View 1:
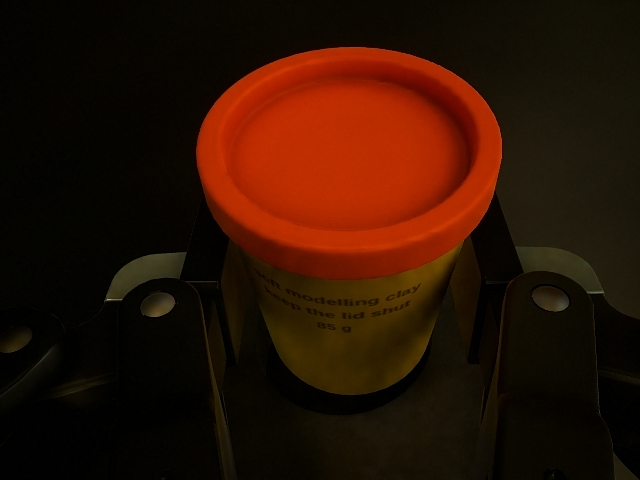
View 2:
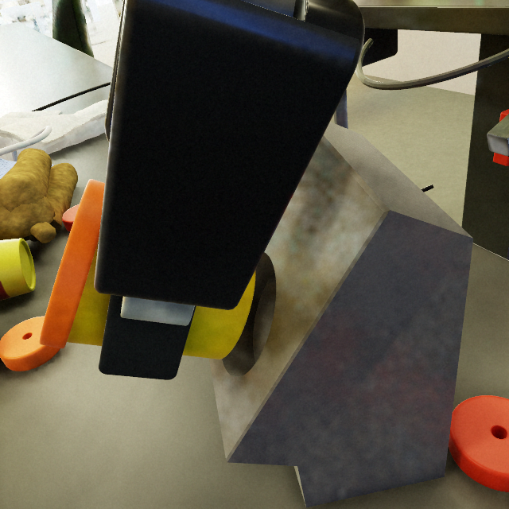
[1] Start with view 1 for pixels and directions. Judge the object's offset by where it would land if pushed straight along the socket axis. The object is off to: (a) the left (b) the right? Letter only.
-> b
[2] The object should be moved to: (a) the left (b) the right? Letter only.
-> a
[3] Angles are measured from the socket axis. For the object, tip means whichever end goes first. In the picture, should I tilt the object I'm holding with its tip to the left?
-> No
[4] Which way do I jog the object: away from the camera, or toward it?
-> away
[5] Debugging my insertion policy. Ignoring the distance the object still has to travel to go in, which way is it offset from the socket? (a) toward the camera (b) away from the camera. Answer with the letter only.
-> a
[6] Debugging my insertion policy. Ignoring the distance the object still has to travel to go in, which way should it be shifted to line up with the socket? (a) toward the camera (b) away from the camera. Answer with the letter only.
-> b
